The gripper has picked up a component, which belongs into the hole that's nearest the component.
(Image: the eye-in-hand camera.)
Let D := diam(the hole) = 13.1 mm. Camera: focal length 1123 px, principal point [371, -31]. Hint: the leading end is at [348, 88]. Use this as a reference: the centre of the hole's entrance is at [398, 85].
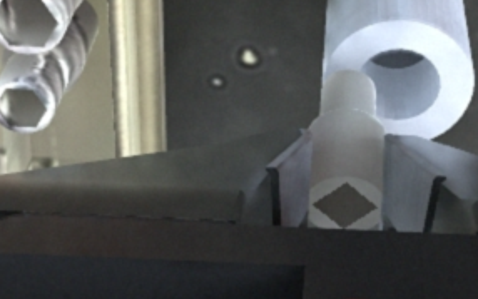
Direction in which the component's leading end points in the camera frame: [0.00, -0.56, 0.83]
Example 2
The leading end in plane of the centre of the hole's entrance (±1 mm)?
Yes
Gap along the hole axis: 0.4 mm
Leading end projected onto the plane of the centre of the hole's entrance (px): [348, 87]
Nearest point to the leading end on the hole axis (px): [398, 86]
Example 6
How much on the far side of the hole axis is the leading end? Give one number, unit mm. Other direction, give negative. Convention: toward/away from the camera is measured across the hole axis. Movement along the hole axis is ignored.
0.3
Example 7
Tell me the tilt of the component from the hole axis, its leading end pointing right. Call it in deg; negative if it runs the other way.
0
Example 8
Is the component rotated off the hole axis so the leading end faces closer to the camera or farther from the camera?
Closer
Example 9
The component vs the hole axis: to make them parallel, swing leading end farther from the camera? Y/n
Yes
